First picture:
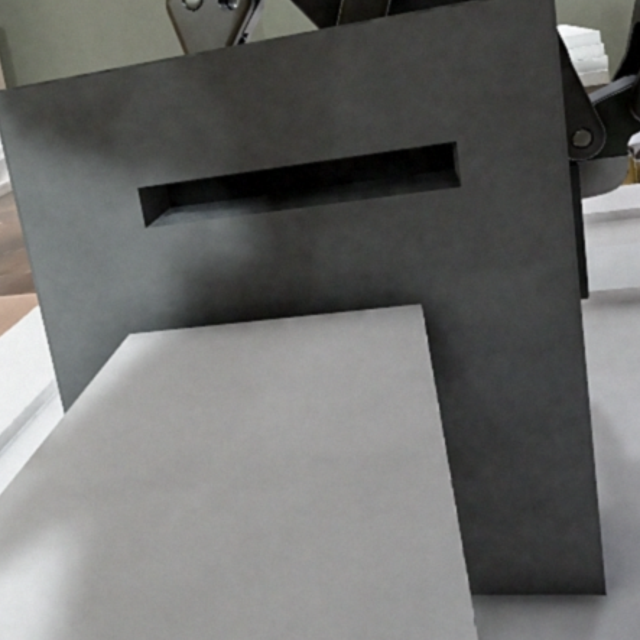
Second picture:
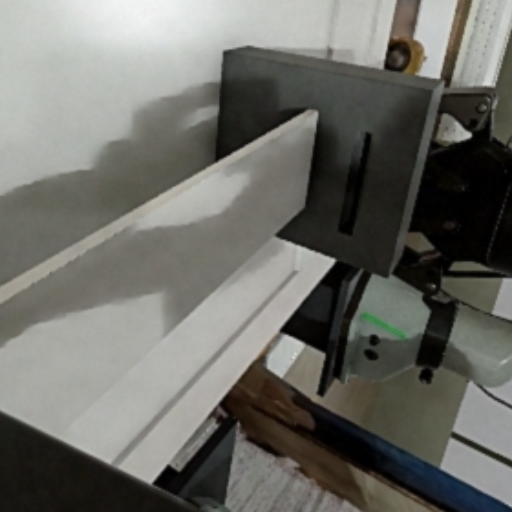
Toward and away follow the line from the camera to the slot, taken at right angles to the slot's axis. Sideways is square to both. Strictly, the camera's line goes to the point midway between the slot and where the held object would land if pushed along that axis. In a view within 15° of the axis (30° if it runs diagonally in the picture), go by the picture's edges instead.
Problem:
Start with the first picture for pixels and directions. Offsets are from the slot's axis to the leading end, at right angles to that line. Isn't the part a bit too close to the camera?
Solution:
No
